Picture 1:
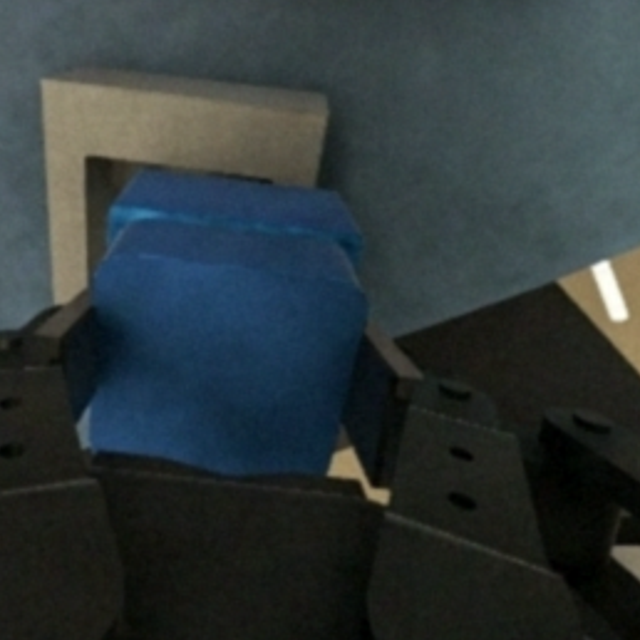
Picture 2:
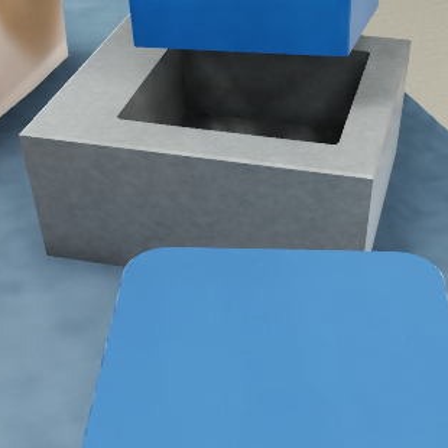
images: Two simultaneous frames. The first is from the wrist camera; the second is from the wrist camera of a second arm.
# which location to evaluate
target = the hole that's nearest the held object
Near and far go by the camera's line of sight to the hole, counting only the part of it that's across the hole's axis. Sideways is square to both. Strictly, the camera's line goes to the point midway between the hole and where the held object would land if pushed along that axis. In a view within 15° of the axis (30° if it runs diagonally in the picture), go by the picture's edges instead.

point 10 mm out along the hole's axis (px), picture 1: [164, 265]
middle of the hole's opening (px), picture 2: [250, 83]
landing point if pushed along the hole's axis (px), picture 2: [263, 54]
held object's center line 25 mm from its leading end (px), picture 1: [224, 308]
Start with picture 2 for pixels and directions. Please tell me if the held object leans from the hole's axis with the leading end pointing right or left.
right
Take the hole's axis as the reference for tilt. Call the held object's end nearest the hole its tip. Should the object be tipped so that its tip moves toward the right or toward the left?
Its tip should move toward the left.
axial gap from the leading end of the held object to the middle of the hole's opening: 9.1 mm
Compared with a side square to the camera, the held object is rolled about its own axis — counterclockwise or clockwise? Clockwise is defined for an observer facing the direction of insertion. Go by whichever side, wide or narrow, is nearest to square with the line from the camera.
clockwise
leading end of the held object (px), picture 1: [226, 271]
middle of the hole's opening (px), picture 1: [172, 253]
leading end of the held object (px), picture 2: [263, 24]
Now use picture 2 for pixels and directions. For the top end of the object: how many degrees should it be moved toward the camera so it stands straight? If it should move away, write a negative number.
+7°
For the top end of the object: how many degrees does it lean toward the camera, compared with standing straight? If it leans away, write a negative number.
-7°
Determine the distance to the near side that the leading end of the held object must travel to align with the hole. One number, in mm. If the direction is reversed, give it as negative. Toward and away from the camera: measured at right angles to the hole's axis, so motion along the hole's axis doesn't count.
20.8
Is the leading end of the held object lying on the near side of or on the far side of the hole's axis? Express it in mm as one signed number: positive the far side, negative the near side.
20.8
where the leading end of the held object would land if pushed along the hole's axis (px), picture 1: [230, 259]
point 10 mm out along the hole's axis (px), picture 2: [250, 48]
